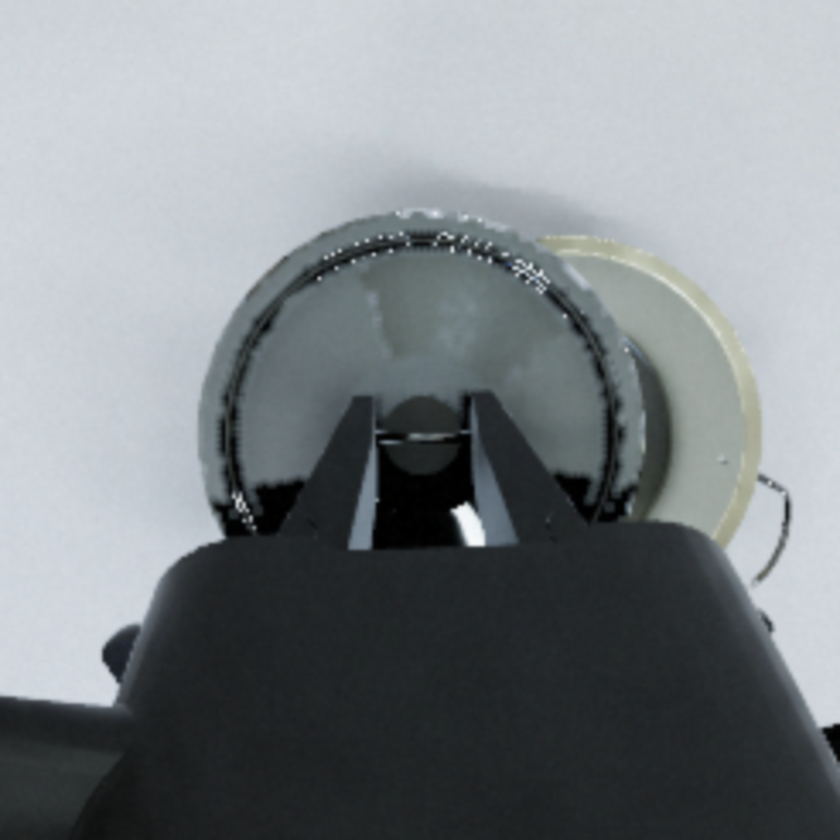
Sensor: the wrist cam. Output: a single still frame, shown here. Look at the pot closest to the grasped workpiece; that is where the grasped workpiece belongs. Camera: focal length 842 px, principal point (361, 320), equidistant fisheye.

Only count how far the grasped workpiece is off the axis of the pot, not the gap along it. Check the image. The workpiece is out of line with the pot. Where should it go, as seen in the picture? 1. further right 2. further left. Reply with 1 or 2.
1
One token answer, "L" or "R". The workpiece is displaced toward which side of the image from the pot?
L
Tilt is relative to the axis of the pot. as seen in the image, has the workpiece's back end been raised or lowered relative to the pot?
it's been lowered.
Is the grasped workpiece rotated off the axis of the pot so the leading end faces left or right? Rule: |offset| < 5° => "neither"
neither
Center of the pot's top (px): (574, 434)
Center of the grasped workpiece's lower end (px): (422, 434)
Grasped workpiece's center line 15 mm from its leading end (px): (423, 437)
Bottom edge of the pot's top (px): (573, 637)
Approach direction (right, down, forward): [0.08, 0.15, 0.99]
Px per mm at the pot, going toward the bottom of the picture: 4.2
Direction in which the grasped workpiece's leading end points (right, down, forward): [0.05, 0.09, 0.99]
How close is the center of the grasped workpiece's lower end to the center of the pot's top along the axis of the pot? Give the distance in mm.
Hard to tell when looking along the axis: about 0 to 18 mm. A side view would settle it.
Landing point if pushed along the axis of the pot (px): (422, 435)
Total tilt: 3.7°
